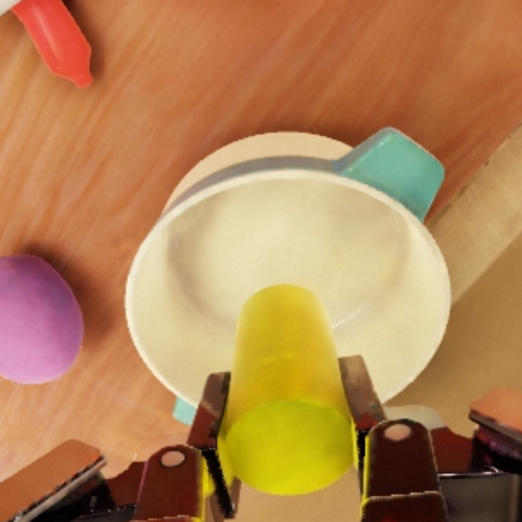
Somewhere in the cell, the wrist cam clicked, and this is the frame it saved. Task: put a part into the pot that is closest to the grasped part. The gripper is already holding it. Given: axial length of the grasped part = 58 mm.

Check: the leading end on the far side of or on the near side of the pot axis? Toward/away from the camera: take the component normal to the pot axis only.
Near side

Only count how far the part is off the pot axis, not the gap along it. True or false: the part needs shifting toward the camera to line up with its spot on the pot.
False

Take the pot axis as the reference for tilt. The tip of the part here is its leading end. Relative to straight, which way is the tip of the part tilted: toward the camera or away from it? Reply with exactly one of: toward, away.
away

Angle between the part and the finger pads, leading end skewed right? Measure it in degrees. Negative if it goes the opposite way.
0

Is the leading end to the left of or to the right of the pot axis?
Left

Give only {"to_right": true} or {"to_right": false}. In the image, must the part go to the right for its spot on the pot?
{"to_right": true}

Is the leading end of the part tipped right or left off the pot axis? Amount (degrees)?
Left, 1 degree
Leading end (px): x=283, y=325
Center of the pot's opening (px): x=288, y=327
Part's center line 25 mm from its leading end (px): x=285, y=369
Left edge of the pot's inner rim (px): x=134, y=327
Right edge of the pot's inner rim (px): x=443, y=318
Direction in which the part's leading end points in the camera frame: [0.00, -0.24, 0.97]
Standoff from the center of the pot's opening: 21.3 mm
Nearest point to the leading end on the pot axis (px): x=290, y=366
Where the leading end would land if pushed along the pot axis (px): x=282, y=287
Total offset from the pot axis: 18.5 mm
